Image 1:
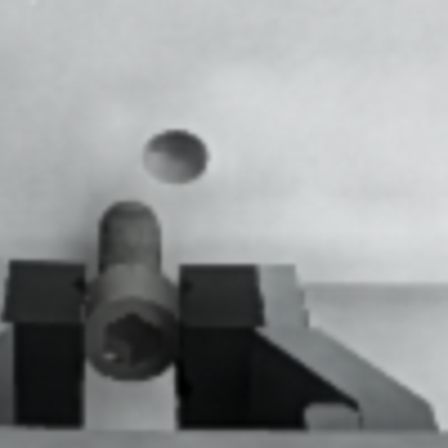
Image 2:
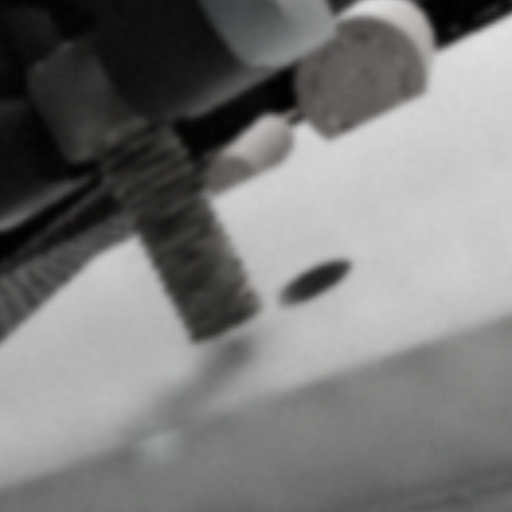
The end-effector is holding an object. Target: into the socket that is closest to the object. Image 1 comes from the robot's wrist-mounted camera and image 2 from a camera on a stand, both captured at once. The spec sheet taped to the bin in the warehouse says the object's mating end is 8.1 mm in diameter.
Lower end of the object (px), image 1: [129, 226]
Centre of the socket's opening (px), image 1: [174, 159]
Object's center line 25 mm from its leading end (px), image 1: [131, 326]
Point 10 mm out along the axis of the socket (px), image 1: [178, 203]
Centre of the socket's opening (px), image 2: [310, 282]
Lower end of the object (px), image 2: [228, 324]
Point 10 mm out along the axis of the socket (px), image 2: [265, 199]
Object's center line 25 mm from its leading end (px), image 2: [105, 86]
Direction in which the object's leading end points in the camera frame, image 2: [0.46, 0.88, 0.12]
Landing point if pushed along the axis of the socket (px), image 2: [240, 344]
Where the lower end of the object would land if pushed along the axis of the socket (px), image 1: [129, 216]

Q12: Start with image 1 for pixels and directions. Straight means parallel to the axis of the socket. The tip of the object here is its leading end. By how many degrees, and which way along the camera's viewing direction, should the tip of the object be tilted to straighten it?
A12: 9.0° toward the camera

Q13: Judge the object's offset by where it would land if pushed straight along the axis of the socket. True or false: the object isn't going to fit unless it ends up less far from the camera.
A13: True

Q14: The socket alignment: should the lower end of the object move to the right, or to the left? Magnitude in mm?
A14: Right, 6.6 mm

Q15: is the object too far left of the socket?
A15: yes

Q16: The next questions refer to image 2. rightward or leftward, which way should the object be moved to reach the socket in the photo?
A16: rightward

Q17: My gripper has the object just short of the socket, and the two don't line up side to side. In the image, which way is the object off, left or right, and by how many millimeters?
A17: Left, 9.3 mm

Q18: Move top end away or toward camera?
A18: toward
